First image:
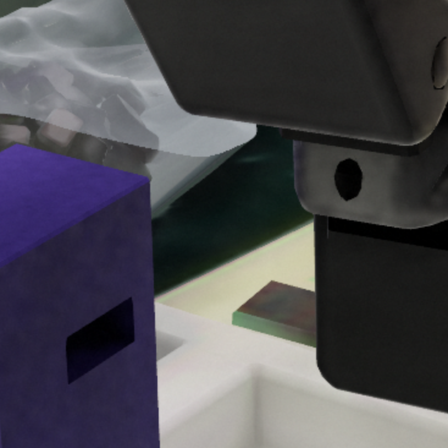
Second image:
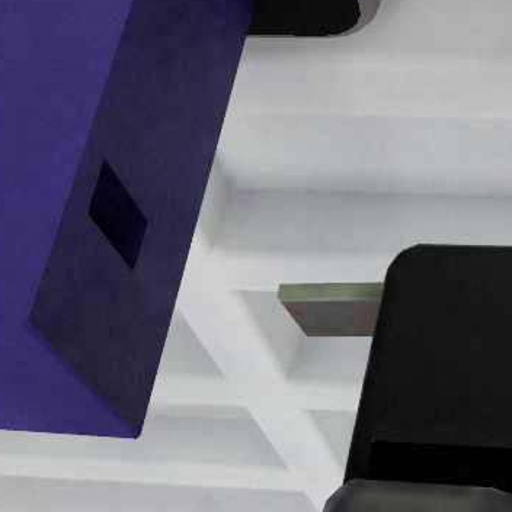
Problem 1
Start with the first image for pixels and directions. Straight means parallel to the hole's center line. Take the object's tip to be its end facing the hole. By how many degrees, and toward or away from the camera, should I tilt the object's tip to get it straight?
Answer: 5 degrees, away from the camera.

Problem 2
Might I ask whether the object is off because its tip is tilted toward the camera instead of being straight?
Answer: Yes

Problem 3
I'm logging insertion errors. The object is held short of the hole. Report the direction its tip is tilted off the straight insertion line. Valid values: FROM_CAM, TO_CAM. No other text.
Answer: TO_CAM

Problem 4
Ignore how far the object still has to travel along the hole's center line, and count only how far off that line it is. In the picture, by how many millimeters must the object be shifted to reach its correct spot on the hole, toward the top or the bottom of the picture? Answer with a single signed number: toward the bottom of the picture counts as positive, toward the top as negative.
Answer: +10.7 mm

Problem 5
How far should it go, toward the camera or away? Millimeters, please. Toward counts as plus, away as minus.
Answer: -4.9 mm
